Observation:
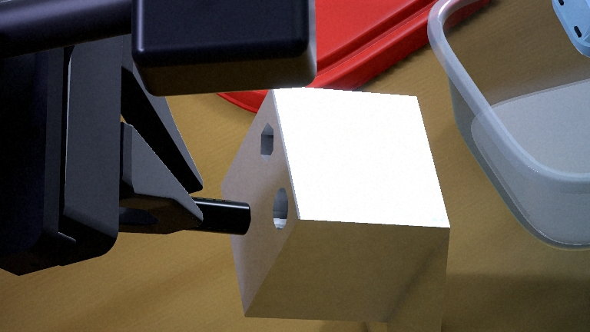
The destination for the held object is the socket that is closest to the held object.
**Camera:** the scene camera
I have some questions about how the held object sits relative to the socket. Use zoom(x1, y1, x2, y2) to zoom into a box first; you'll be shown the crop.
zoom(160, 150, 290, 280)
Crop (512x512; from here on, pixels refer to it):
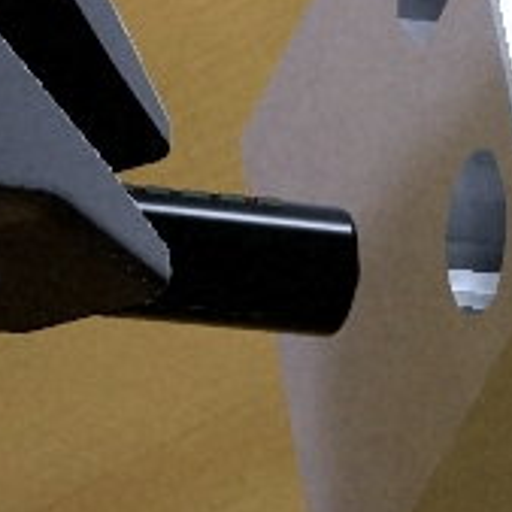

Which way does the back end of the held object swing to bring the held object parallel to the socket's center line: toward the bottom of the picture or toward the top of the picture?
down
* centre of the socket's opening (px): [476, 231]
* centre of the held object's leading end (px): [354, 274]
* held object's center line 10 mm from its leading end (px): [231, 262]
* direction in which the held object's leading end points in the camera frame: [0.93, 0.10, 0.35]
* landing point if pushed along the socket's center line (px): [473, 280]
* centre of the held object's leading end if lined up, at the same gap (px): [356, 224]
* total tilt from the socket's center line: 2 deg
